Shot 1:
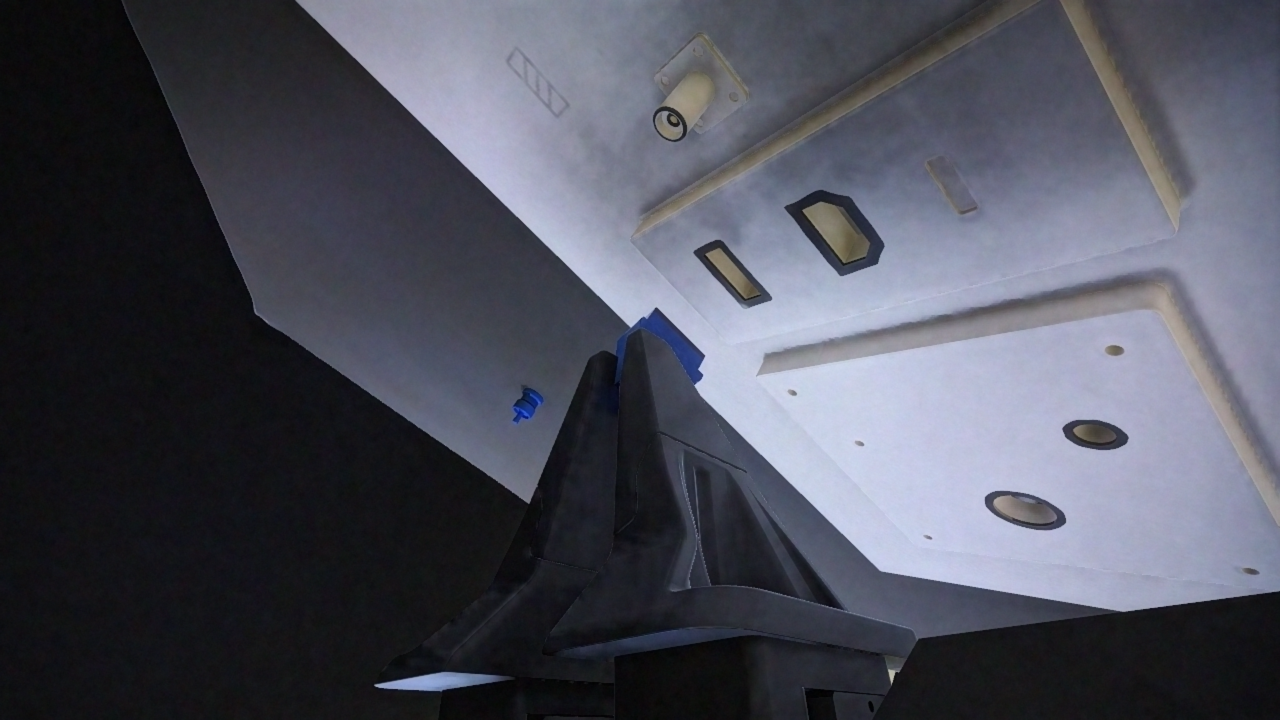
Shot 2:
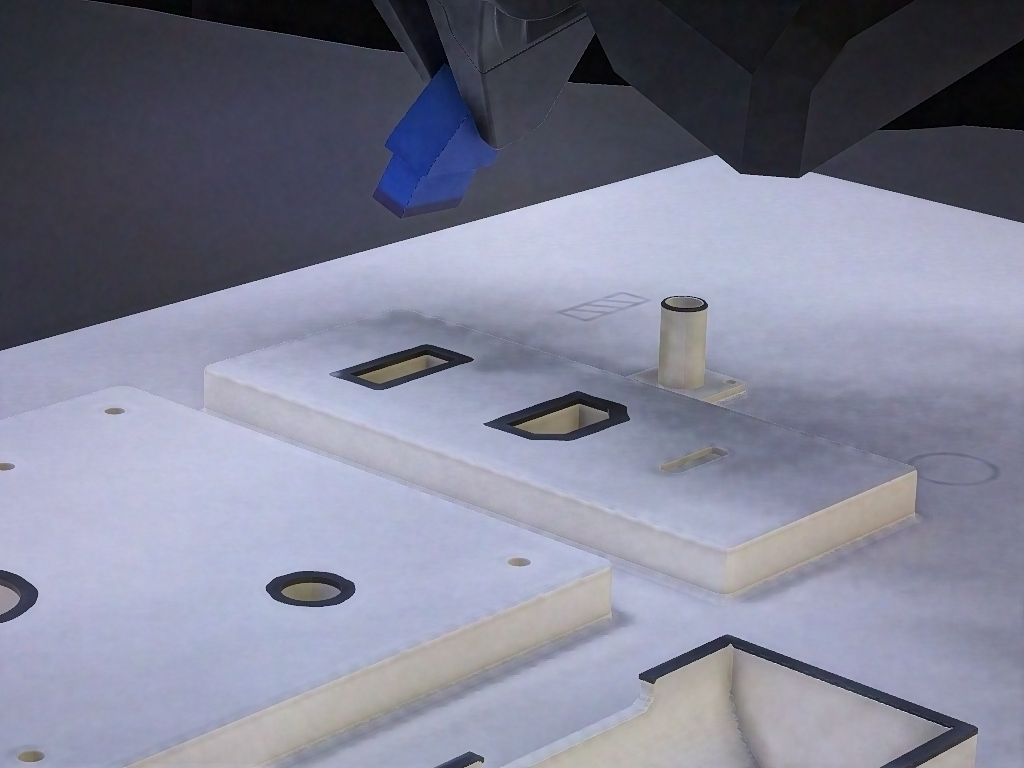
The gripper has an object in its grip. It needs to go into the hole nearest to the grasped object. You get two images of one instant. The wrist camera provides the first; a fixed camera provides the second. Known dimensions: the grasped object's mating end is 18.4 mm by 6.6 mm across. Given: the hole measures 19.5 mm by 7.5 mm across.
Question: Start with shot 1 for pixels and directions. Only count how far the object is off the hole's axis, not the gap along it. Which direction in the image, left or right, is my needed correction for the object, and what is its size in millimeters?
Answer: Right, 4.8 mm

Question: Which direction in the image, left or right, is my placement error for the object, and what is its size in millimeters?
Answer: Left, 4.8 mm

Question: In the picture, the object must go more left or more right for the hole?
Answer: More right

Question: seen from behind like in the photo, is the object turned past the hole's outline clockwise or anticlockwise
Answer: anticlockwise

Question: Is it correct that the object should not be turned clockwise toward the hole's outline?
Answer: No

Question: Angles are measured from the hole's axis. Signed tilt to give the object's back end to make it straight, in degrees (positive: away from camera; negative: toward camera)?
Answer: +25.4°

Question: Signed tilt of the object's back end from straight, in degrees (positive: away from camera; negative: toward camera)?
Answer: -25.4°
